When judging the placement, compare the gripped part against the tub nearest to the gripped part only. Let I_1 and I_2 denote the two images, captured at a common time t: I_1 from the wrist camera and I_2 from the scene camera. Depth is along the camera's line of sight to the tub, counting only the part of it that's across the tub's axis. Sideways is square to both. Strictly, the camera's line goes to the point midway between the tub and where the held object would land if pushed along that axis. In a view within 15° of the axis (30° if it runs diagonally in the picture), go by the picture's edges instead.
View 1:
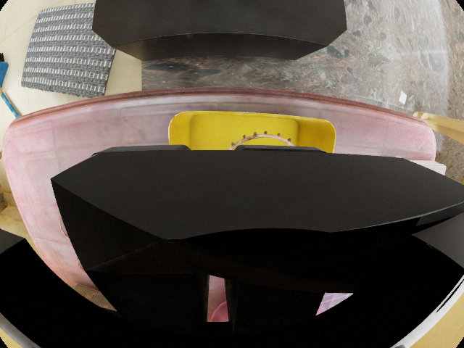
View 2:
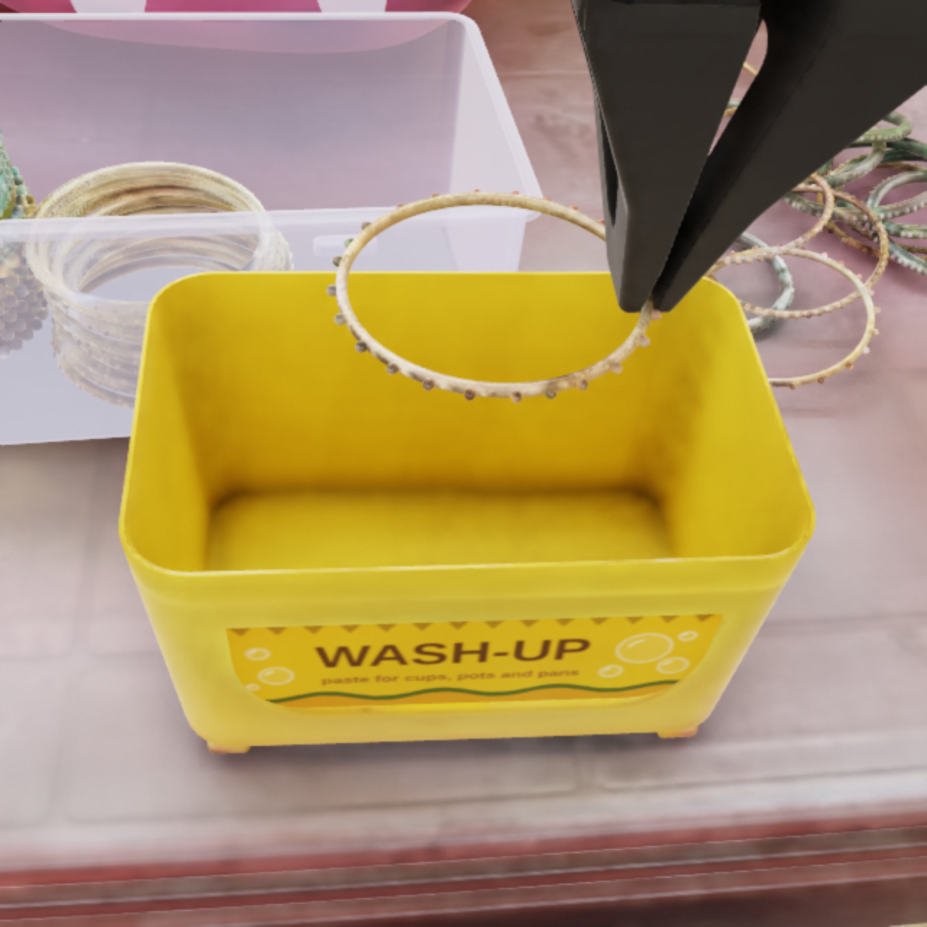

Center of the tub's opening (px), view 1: (256, 169)
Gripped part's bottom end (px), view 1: (261, 181)
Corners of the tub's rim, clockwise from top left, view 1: (170, 113), (336, 123), (318, 213), (176, 215)
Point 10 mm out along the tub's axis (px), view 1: (259, 174)
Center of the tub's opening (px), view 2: (461, 404)
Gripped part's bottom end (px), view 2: (494, 291)
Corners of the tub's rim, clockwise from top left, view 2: (160, 277), (724, 274), (823, 557), (114, 576)
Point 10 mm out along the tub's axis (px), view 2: (464, 367)
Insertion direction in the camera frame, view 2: [-0.05, 0.68, 0.74]
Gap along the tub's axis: 32 mm
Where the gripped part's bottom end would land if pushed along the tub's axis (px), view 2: (482, 422)
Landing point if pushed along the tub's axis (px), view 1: (252, 163)
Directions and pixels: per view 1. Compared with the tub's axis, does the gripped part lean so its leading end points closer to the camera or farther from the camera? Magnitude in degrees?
1.0° closer
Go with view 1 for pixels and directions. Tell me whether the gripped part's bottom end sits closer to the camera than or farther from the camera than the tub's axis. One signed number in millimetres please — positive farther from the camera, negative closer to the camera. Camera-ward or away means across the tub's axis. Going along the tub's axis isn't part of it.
-6
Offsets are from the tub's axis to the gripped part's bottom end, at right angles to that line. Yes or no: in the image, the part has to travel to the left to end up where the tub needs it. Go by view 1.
No
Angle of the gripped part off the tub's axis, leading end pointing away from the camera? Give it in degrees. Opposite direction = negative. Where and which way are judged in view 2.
-1.0
